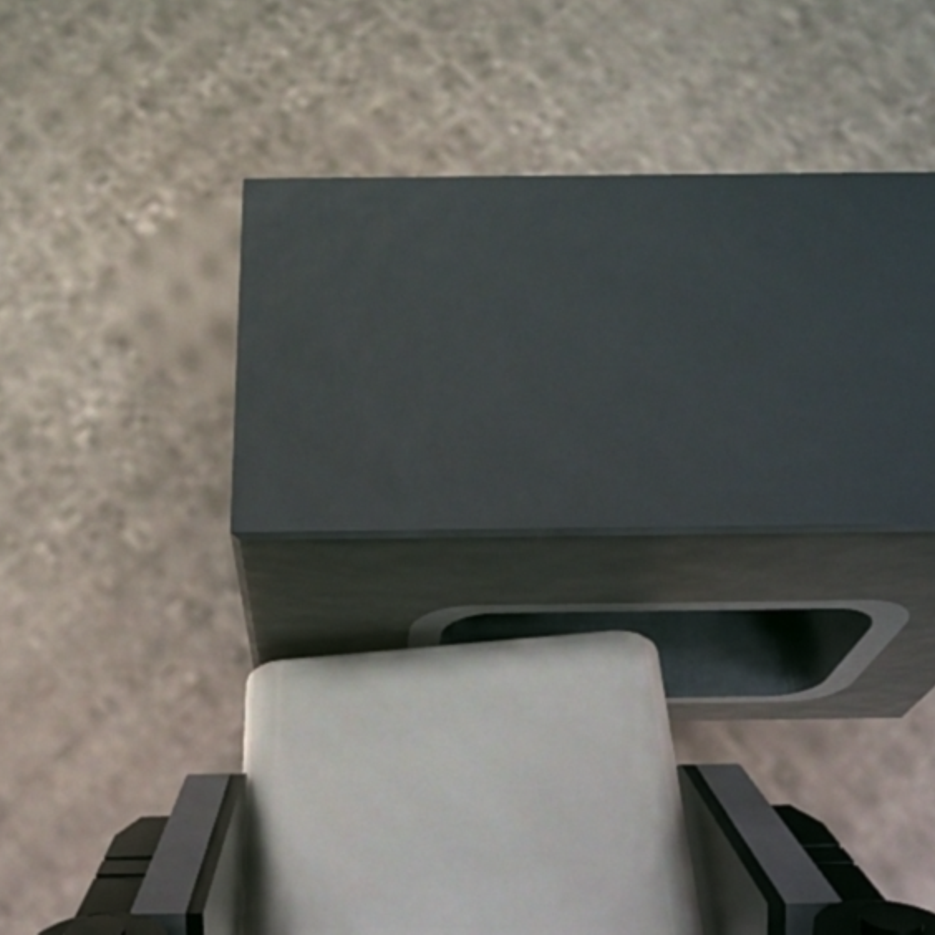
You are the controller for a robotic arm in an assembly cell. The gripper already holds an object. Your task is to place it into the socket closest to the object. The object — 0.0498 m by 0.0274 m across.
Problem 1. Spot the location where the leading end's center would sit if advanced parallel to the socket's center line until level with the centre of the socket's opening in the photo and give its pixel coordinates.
(454, 674)

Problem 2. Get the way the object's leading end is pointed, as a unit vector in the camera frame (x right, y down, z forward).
[-0.01, -0.81, 0.58]

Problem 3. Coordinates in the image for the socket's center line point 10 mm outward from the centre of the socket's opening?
(653, 735)

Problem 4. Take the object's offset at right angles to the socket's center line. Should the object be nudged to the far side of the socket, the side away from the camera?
No

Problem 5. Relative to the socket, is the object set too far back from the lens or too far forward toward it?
Too far back from the lens, 1 mm.

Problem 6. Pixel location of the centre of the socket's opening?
(642, 657)

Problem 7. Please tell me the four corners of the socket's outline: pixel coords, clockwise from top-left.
(443, 613), (888, 607), (812, 695), (430, 701)

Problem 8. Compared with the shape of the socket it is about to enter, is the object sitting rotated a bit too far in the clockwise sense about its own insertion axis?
No

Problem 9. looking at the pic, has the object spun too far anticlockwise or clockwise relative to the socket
anticlockwise

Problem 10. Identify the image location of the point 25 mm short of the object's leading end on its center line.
(467, 891)

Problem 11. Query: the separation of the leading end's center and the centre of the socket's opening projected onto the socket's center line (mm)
2 mm

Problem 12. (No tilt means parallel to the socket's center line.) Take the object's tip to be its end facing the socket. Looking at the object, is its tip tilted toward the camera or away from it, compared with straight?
away

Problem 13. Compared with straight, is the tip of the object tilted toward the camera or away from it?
The tip is tilted 5° away from the camera.

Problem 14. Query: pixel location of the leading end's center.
(455, 692)

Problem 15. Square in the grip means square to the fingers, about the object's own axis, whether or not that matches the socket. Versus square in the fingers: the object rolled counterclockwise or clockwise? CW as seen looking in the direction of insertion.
counterclockwise

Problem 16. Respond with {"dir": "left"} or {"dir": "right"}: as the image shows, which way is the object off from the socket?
{"dir": "left"}
